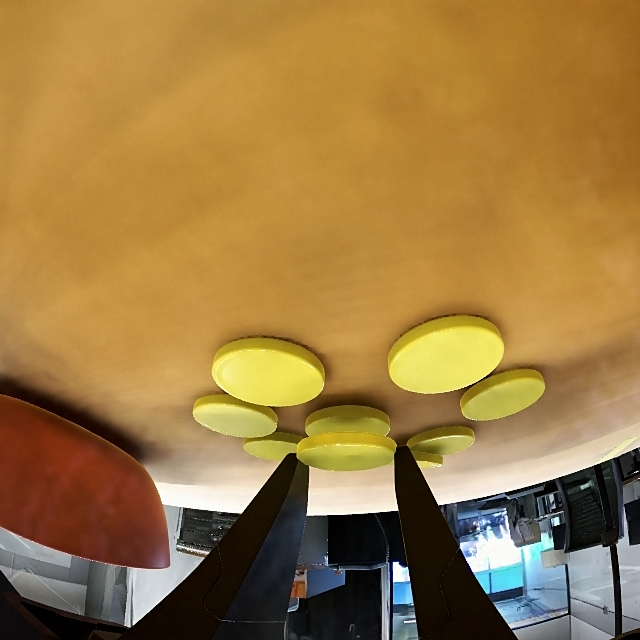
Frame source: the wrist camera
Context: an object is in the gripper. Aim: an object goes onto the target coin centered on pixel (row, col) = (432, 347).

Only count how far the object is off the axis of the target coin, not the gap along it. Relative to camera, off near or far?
Near
